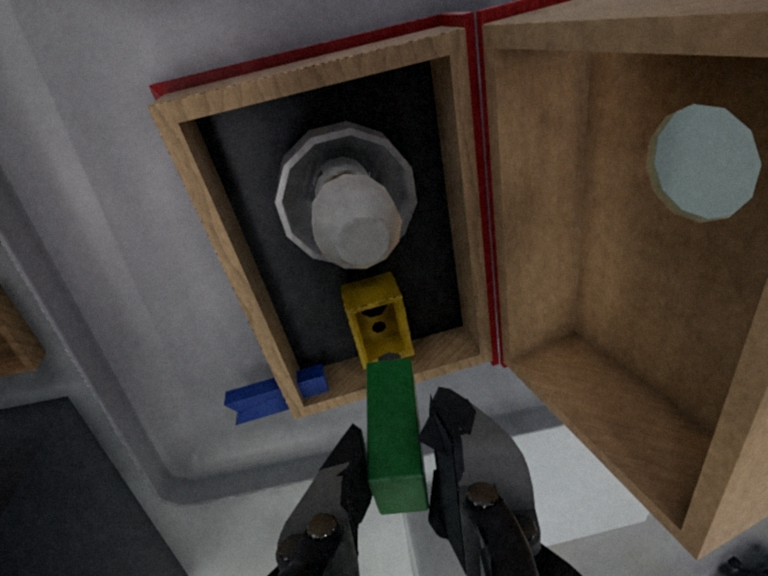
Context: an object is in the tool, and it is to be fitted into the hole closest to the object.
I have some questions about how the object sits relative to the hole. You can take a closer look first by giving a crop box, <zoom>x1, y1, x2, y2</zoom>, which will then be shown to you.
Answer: <zoom>230, 266, 540, 576</zoom>
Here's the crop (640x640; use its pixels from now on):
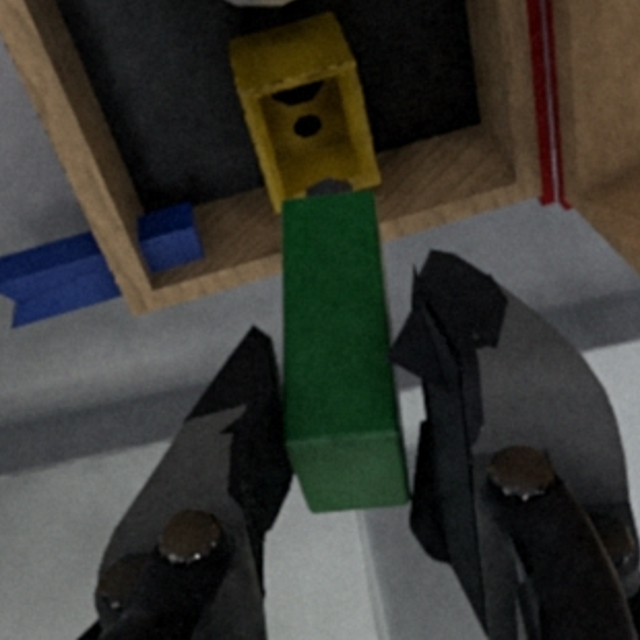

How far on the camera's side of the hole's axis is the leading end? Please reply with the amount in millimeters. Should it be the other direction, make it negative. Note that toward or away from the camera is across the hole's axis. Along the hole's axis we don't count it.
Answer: 0

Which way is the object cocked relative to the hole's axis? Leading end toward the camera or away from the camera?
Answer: toward

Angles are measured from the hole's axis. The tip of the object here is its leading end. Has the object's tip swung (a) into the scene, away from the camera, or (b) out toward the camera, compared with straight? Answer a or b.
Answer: b

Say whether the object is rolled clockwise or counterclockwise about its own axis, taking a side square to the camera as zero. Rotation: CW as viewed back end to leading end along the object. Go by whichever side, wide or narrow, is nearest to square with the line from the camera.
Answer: counterclockwise

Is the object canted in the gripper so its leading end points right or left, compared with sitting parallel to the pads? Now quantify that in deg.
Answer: right, 1°

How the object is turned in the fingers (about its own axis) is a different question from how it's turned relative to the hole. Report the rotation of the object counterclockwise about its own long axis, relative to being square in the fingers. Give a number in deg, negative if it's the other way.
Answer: -1

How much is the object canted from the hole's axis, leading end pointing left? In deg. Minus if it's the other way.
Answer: -11

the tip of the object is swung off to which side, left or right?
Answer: right
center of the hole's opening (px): [313, 141]
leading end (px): [333, 208]
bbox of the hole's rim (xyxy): [251, 71, 370, 205]
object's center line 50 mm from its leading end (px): [348, 439]
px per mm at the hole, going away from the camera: 3.3
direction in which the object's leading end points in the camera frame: [-0.04, -0.67, 0.74]

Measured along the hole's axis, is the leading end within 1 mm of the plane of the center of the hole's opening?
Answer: no
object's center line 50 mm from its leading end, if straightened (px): [396, 404]
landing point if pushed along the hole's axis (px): [312, 143]
